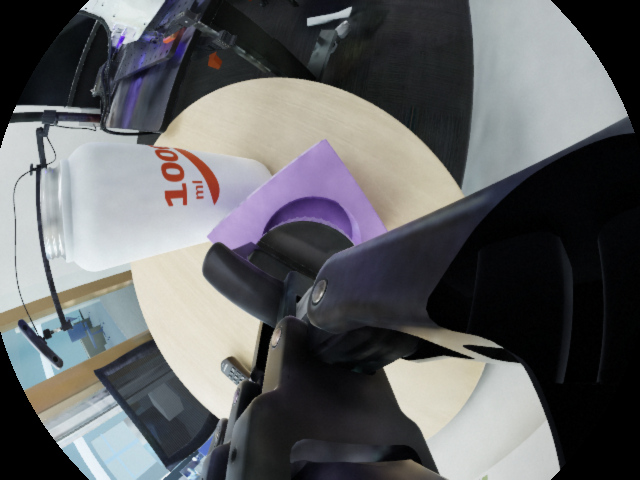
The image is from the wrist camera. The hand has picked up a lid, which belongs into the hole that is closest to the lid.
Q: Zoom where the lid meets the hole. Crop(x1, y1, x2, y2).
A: crop(170, 130, 410, 370)
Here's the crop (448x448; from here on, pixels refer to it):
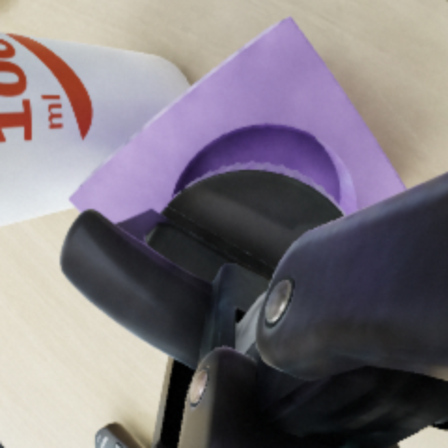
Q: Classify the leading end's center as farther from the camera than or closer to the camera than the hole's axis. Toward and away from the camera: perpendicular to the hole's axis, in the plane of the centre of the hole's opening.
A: farther
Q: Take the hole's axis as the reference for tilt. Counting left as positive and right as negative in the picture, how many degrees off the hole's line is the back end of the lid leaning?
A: 8°
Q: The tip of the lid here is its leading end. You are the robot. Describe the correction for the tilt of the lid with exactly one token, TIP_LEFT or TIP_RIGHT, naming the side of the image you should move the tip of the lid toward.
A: TIP_LEFT
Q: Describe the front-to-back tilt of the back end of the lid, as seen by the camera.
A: Leaning toward the camera
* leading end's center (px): [255, 261]
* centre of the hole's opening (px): [266, 220]
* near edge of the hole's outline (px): [233, 130]
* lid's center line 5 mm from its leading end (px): [254, 266]
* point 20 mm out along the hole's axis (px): [276, 242]
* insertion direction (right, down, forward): [-0.19, -0.32, 0.93]
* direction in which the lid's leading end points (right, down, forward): [0.00, -0.21, 0.98]
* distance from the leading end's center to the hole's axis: 0.011 m
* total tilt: 13°
